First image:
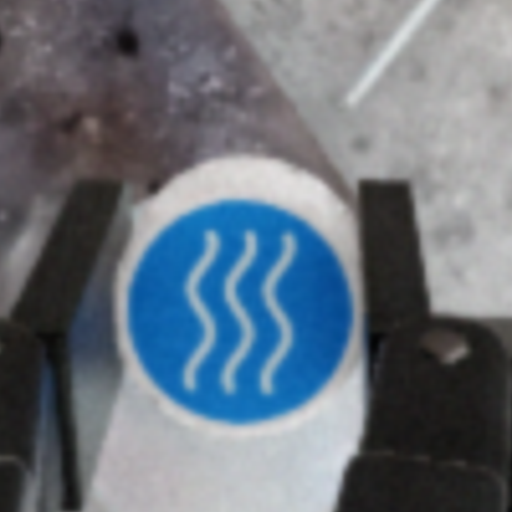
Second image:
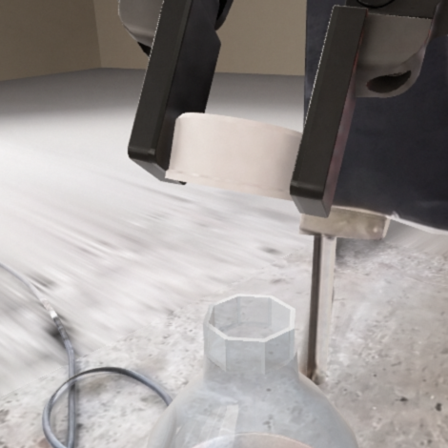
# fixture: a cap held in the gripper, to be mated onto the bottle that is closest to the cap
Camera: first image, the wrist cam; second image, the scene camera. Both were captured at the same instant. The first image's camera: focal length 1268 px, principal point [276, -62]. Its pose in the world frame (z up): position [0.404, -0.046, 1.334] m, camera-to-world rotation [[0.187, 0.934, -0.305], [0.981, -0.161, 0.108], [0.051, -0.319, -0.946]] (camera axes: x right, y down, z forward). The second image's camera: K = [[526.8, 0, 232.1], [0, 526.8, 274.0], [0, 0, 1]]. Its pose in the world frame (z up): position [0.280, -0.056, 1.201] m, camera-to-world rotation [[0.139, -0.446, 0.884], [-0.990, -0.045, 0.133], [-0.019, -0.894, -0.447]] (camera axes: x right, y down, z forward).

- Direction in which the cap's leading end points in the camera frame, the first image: [0.04, -0.01, 1.00]
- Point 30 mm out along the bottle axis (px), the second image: [249, 211]
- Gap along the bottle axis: 38.3 mm
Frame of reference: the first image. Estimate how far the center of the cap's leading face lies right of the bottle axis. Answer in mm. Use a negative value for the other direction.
0.5
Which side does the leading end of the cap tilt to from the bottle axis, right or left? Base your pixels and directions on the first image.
Right
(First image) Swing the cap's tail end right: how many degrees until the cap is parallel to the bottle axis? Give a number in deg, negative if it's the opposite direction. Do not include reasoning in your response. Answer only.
5
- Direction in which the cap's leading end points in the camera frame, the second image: [-0.17, 0.97, 0.17]
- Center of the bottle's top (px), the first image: [235, 356]
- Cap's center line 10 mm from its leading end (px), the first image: [240, 302]
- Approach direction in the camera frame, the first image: [-0.05, 0.32, 0.95]
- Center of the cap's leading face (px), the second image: [235, 190]
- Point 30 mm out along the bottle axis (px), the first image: [239, 354]
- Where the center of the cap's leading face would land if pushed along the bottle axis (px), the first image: [239, 294]
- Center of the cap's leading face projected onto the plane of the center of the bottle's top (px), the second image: [237, 333]
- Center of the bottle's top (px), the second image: [250, 315]
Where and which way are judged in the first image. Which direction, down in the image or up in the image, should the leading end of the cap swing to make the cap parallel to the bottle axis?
Down
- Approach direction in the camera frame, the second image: [0.02, 0.89, 0.45]
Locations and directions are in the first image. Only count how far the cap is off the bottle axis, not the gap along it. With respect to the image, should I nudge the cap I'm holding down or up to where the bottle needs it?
down
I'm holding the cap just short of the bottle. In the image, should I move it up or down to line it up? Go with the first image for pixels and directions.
down
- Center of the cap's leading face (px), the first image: [246, 278]
